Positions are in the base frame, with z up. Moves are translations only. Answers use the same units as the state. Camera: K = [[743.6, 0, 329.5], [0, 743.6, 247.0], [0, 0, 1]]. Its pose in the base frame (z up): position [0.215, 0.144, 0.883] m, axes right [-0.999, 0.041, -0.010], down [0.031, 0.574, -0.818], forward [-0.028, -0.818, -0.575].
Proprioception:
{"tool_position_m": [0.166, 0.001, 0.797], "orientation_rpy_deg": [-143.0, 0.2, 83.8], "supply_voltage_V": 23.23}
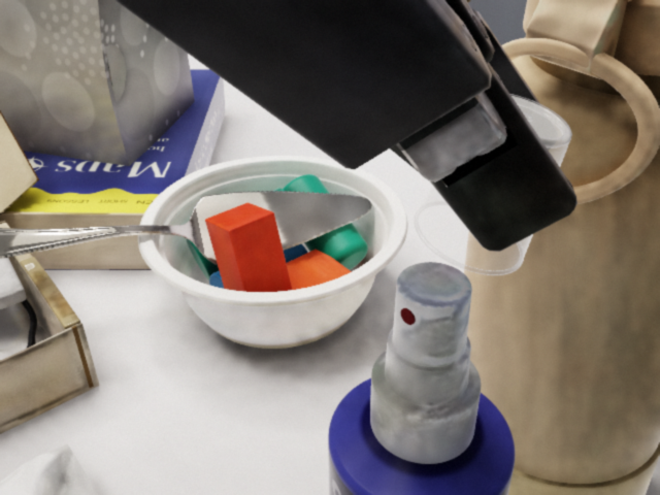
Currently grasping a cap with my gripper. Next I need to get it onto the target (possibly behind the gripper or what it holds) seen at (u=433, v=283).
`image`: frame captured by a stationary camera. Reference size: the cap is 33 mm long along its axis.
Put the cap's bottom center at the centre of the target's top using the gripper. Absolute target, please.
[0.175, 0.010, 0.791]
